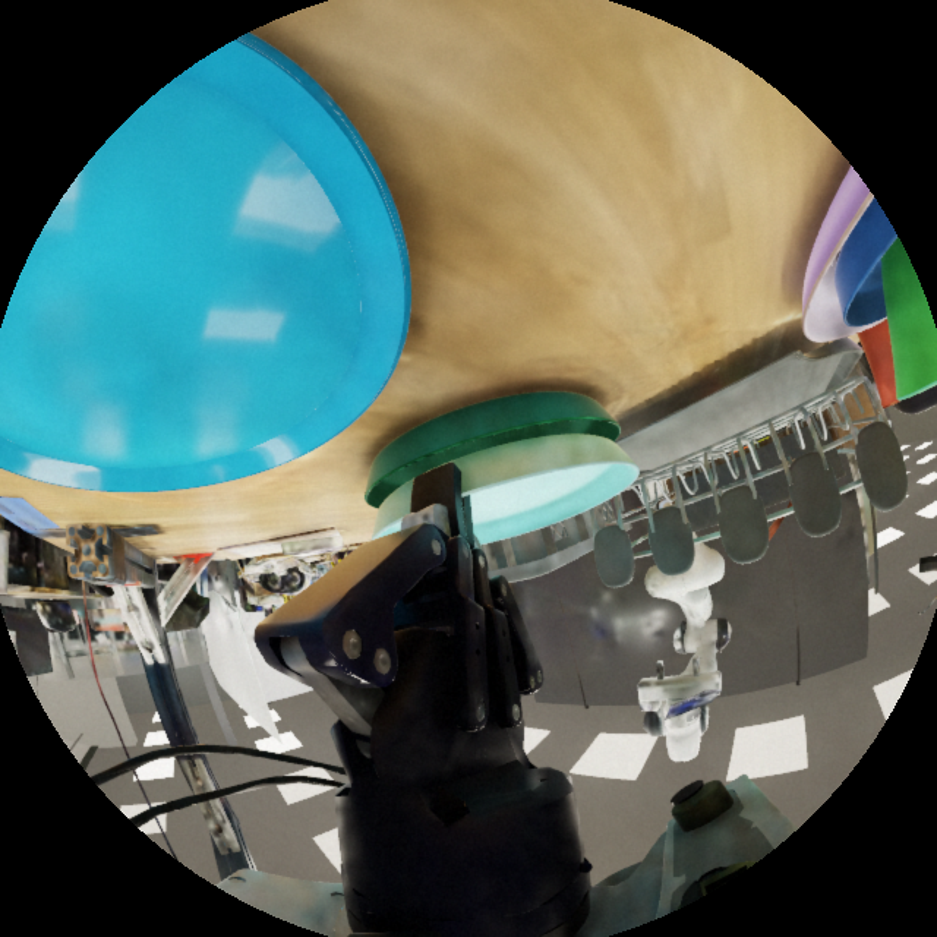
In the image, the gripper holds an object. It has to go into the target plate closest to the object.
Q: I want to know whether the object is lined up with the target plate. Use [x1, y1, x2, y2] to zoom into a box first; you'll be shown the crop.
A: [270, 200, 790, 720]
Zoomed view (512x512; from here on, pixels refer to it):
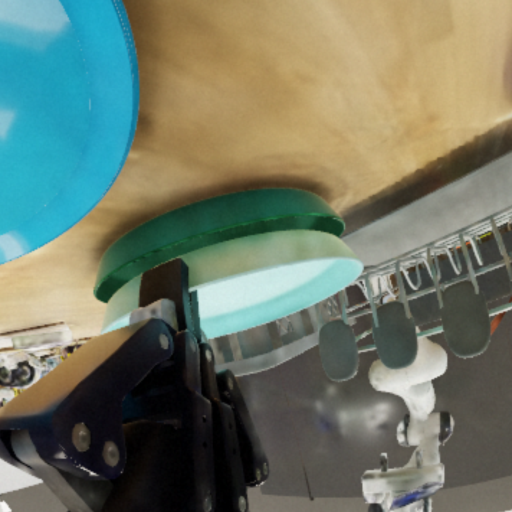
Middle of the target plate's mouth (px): (222, 270)
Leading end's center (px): (227, 286)
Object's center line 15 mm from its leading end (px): (232, 306)
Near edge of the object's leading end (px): (214, 241)
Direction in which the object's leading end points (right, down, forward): [-0.23, -0.91, 0.35]
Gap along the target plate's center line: 12.3 mm
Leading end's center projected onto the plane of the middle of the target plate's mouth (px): (222, 269)
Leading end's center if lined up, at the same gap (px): (226, 286)
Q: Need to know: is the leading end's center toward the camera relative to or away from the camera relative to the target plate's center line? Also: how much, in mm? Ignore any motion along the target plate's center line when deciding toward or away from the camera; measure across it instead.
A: Can't tell exactly from this view: probably between 5.0 mm toward and 17.0 mm away. I'd look again from closer, or from another side.
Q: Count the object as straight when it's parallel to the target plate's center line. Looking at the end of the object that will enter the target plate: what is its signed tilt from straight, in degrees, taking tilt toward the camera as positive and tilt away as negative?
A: -7°
